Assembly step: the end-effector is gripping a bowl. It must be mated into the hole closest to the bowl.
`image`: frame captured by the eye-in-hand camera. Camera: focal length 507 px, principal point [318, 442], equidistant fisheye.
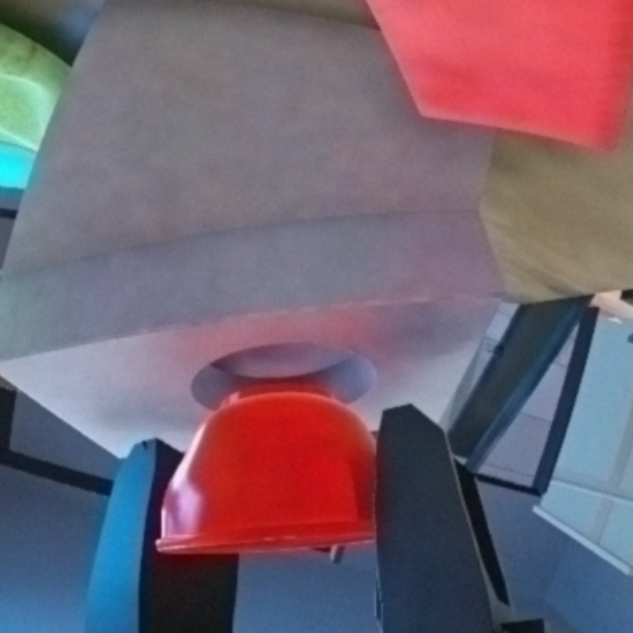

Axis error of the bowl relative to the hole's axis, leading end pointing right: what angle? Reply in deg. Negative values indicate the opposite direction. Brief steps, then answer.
Leading end at [278, 404]
20 mm back along its center line: [285, 508]
If it were straight, that would be at [286, 507]
The difference has a component of 1.3 px left
At about 5.49 px/mm, that's 1.3 / 5.49 = 0.2 mm
Its back end leans asin(0.2 / 20) = 1° that way, so its leading end points right
Answer: 1

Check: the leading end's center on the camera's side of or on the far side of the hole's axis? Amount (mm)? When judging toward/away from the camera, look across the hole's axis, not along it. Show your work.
Leading end at [278, 404], hole at [284, 387]
Gap along the axis ≈ 6.4 mm
Pushed straight in, it lands at [275, 374]
Its miss has a component of 13.9 px towards the camera
Scale that way ≈ 2.03 px/mm
Offset = 13.9 / 2.03 = 6.8 mm
Answer: 6.8 mm to the camera's side

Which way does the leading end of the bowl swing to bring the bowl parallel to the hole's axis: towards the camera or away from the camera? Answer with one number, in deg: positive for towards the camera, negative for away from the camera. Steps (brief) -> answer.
If it were straight, the bowl would be seen about 68° from end-on
It's seen about 72° from end-on
Its back end leans 72 - 68 = 4° away from the camera, so its leading end points towards the camera
Answer: -4

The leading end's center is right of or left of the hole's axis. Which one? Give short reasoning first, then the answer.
Leading end at [278, 404], hole at [284, 387]
Gap along the axis ≈ 6.4 mm
Pushed straight in, it lands at [275, 374]
Its miss has a component of 7.3 px left
Scale that way ≈ 4.93 px/mm
Offset = 7.3 / 4.93 = 1.5 mm
Answer: Left
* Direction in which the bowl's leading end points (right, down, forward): [-0.08, -0.97, 0.24]
